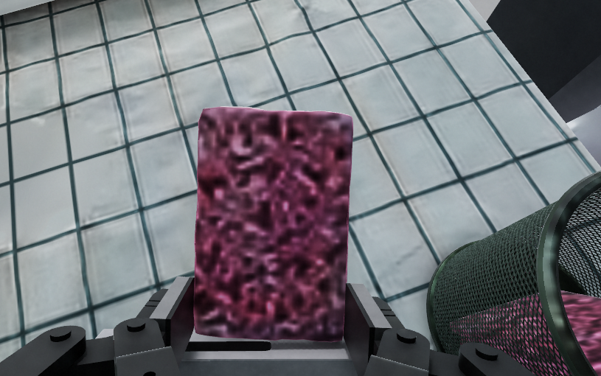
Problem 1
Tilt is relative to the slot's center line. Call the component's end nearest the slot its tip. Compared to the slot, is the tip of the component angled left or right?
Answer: Left.
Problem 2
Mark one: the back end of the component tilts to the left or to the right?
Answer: right
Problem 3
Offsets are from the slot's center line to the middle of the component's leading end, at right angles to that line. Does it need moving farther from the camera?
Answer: Yes.
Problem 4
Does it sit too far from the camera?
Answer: No.
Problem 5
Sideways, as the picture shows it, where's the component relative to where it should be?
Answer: Too far right
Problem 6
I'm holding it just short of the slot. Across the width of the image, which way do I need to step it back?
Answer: To the left.
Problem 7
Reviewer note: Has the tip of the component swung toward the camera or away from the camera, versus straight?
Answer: The tip has swung 4° toward the camera.
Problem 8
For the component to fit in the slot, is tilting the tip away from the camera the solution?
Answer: Yes
